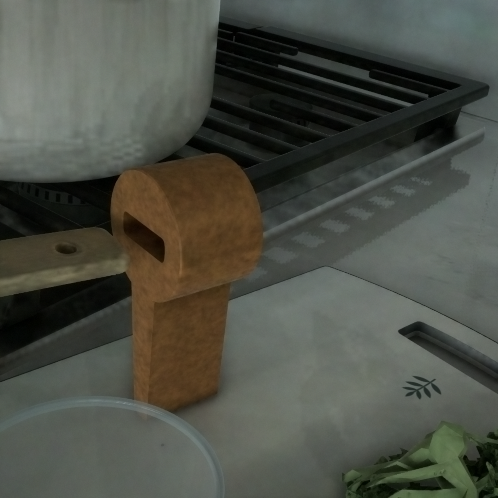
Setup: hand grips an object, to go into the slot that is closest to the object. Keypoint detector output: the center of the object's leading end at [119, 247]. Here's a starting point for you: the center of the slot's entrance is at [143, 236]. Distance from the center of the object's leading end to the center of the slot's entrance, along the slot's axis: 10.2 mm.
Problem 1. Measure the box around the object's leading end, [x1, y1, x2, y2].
[105, 228, 133, 267]
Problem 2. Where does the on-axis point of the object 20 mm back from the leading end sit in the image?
[66, 256]
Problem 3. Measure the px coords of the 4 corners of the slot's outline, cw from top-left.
[123, 209], [165, 240], [164, 265], [123, 232]
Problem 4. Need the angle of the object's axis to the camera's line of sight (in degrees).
64
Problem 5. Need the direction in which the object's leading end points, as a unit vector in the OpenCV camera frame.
[0.81, -0.16, 0.56]
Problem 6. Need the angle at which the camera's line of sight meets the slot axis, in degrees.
62
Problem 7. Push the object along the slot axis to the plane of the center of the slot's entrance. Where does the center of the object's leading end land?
[144, 241]
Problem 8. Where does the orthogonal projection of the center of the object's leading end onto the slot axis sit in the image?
[118, 242]
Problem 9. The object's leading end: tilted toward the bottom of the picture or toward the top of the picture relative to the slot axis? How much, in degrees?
4° down
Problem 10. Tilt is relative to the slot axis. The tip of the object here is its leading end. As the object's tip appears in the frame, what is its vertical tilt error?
Tip tilted down
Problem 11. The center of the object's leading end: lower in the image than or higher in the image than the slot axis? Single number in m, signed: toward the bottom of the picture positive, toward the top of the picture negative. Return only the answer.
+0.002
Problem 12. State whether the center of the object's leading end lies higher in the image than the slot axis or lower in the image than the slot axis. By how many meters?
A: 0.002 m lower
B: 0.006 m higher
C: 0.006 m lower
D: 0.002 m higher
A
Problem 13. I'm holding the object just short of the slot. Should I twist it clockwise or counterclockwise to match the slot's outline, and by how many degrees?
Counterclockwise, 3 degrees.
